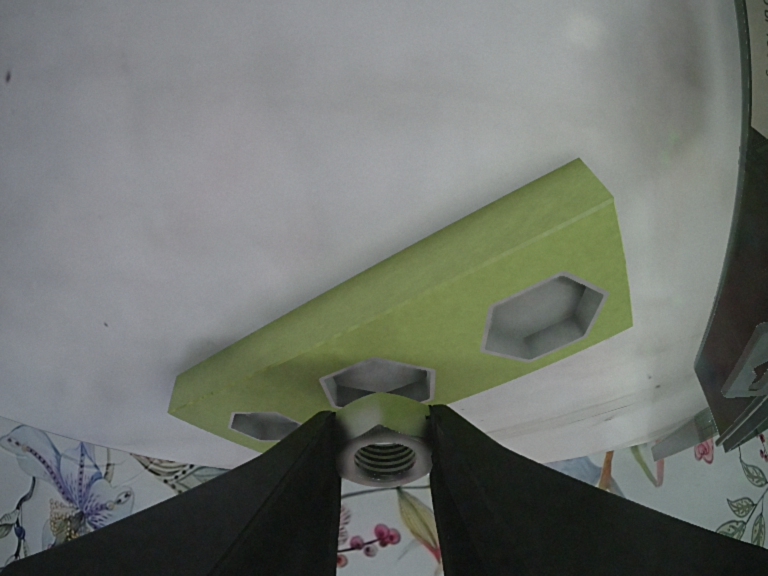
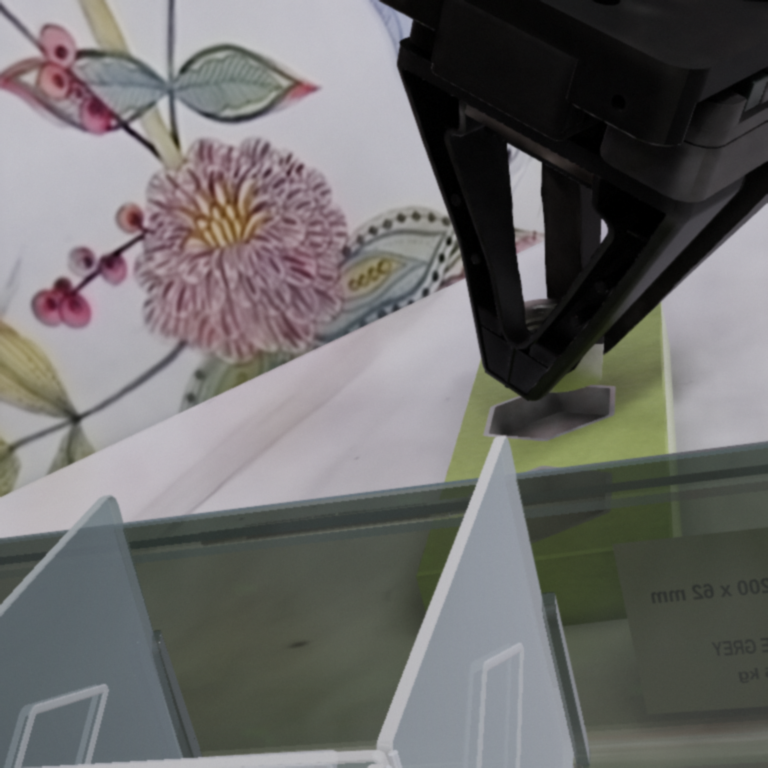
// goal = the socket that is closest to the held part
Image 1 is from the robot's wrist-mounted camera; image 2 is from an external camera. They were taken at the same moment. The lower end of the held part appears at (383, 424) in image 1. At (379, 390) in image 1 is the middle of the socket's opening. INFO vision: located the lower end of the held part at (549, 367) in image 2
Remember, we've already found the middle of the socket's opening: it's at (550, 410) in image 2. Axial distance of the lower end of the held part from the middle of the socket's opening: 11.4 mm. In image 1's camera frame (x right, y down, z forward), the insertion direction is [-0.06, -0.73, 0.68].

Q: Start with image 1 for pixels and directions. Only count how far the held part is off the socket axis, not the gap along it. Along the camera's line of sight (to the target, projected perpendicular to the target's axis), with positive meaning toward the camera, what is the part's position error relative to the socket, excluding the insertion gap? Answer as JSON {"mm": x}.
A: {"mm": 3.0}
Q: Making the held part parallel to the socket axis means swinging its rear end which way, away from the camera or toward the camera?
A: away
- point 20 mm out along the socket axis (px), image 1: (383, 460)
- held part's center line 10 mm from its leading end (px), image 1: (384, 457)
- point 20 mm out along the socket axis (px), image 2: (532, 331)
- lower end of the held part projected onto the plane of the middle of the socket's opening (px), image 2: (559, 412)
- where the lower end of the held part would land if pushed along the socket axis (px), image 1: (380, 385)
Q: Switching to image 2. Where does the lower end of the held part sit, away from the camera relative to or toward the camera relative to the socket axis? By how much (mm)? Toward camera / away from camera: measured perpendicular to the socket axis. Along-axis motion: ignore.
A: toward, 2.3 mm
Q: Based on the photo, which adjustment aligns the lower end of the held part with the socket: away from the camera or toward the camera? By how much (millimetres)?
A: away, 2.3 mm
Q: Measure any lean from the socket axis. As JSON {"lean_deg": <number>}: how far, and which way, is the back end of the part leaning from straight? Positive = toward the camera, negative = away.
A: {"lean_deg": 10.6}
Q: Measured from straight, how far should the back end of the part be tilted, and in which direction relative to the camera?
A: 10.6°, away from the camera
